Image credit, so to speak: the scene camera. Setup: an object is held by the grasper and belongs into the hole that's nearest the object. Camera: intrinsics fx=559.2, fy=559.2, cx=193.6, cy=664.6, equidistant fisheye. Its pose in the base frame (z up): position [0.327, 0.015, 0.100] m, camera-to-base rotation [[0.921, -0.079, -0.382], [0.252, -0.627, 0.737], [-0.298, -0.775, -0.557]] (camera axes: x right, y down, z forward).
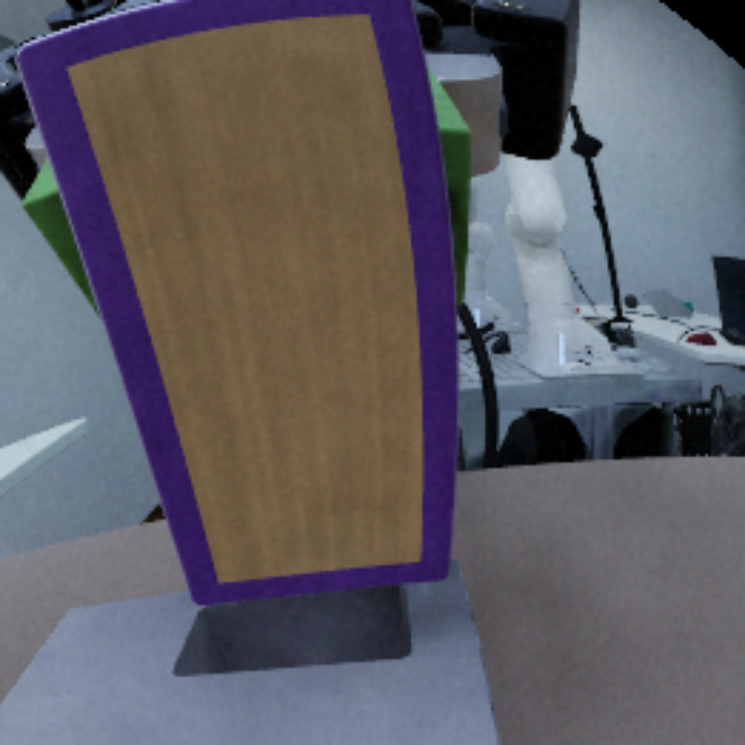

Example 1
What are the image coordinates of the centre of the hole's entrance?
x=292, y=628

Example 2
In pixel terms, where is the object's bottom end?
x=316, y=557

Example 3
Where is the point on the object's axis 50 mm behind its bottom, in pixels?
x=243, y=137

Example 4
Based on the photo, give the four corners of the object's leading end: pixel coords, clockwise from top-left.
x=201, y=537, x=421, y=512, x=451, y=585, x=192, y=612

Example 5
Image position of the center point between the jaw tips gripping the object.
x=258, y=250

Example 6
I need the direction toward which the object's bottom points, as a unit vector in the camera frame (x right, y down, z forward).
[0.23, 0.66, 0.72]

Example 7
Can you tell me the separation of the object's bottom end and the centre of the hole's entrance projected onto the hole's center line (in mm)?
13 mm

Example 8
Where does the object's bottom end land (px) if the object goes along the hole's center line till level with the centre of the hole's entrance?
x=333, y=636

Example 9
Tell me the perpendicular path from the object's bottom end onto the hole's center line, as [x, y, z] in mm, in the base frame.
[-6.2, 3.0, 0.0]

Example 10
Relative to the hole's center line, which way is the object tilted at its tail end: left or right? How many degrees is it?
right, 4°

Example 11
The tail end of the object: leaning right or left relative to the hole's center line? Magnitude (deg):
right, 4°

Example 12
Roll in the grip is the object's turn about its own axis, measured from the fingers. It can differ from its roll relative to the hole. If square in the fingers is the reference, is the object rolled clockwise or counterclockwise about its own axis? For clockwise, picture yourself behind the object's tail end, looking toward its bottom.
counterclockwise

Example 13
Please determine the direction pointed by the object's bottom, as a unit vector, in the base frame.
[-0.12, 0.17, -0.98]

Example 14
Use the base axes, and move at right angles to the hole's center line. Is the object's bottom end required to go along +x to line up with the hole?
no

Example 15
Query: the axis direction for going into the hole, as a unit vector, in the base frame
[0.00, 0.00, -1.00]

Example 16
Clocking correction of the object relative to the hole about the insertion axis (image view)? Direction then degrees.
CW 8 deg

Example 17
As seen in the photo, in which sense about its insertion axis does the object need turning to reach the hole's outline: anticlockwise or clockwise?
clockwise

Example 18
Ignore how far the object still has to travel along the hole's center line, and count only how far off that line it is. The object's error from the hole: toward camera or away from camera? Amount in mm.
Toward camera, 4 mm.

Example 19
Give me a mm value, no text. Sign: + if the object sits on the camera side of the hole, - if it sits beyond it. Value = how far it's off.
4

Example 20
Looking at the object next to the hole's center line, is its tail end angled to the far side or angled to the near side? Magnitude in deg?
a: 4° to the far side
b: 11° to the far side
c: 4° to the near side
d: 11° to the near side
d

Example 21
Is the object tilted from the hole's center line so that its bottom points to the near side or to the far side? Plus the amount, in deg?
far side, 11°
